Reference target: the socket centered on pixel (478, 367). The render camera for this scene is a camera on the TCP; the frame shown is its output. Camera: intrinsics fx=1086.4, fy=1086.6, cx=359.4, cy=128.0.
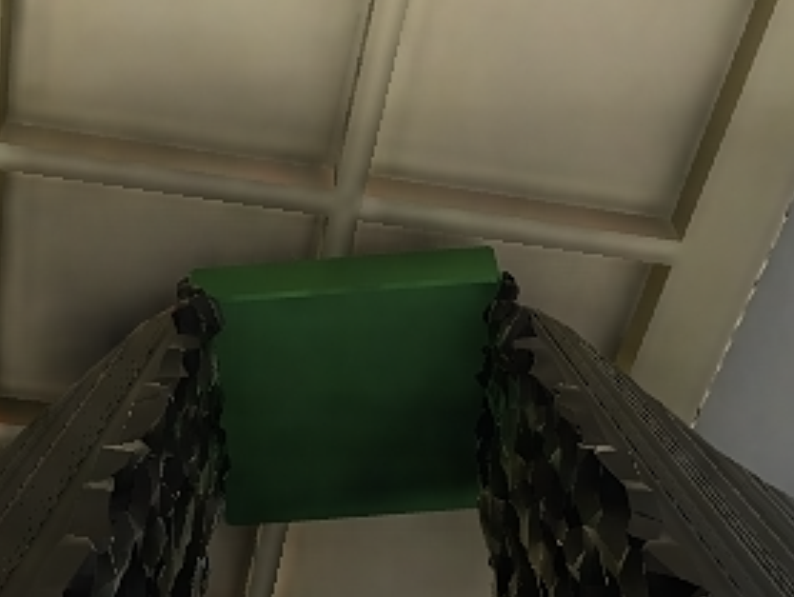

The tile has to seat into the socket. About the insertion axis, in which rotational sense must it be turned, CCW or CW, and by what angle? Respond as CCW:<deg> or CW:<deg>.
CW:15

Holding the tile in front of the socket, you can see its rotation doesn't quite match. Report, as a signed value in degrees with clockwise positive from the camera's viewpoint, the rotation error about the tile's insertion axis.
-15 degrees

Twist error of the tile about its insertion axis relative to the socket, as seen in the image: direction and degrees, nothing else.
counterclockwise 15°

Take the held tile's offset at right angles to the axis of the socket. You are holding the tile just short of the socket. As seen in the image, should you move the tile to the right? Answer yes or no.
Yes

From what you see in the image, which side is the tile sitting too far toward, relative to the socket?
The left

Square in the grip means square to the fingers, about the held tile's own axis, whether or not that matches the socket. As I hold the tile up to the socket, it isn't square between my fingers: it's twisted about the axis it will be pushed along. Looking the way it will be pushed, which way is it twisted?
Counterclockwise

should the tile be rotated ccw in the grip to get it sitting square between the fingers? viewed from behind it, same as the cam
no
